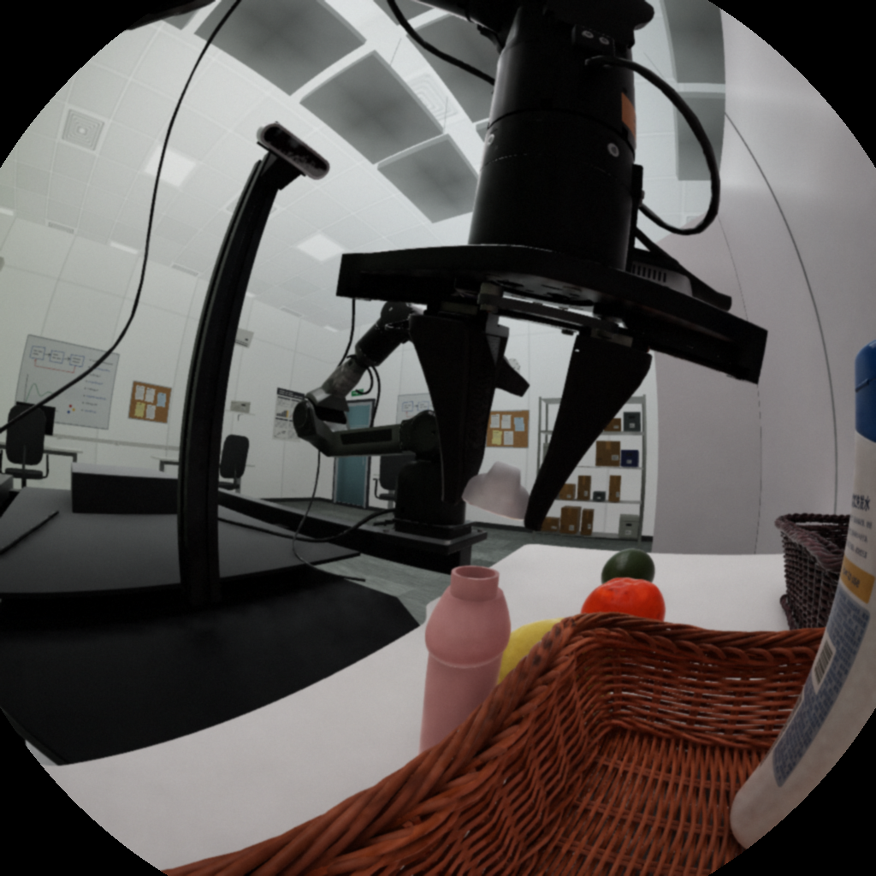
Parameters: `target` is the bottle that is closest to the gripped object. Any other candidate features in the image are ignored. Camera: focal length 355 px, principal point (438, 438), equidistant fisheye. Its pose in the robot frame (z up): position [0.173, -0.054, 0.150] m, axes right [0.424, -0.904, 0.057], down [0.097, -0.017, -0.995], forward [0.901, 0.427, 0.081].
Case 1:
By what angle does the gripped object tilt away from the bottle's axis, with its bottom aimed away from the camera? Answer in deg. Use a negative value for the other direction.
1
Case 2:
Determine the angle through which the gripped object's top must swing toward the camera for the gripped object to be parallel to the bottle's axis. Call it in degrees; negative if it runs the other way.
-1
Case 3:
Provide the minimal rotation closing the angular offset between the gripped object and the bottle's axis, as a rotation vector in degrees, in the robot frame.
[-15, -4, 0]
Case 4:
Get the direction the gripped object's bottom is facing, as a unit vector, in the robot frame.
[-0.06, 0.27, -0.96]
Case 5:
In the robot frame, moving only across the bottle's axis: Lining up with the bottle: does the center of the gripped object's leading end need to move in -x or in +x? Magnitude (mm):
-x, 8.7 mm
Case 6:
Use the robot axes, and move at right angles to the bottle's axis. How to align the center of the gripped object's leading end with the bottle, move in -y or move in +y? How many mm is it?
+y, 3.0 mm
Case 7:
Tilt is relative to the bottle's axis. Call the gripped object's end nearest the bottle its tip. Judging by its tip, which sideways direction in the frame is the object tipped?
Left
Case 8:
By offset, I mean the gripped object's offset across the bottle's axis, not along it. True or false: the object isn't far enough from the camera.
False
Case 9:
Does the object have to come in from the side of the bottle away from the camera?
Yes
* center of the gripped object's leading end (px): (493, 509)
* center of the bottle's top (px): (475, 572)
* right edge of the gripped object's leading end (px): (525, 520)
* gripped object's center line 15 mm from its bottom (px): (505, 474)
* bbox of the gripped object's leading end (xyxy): [460, 497, 525, 521]
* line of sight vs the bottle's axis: 73°
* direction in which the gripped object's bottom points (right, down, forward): [-0.32, 0.95, -0.02]
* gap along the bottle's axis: 24.9 mm
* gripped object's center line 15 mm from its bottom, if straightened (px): (495, 472)
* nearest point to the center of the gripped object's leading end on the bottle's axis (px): (479, 510)
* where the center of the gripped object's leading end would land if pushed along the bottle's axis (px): (489, 568)
